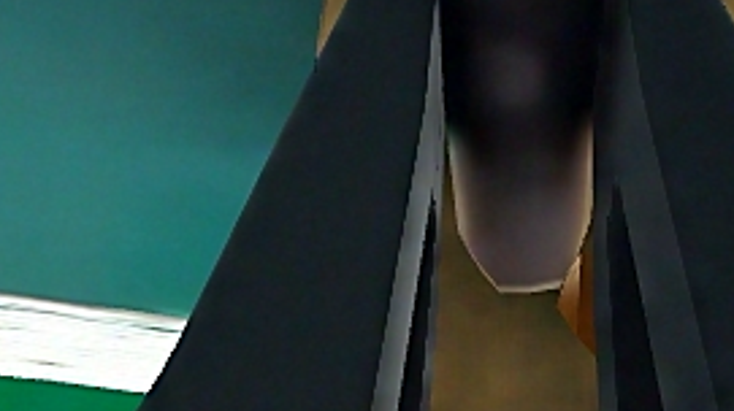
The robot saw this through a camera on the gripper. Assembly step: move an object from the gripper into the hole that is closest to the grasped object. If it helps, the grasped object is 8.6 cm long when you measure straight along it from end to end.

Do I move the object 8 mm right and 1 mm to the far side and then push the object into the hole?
Yes. It's already straight, so go ahead.

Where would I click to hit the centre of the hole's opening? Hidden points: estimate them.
(619, 299)

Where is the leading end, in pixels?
(525, 247)

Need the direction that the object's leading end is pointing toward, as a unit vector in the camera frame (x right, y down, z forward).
[0.01, 0.65, 0.76]

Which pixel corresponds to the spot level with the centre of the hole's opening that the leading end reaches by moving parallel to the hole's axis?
(527, 304)

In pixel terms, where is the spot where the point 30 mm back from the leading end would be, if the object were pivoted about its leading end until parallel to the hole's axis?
(517, 23)
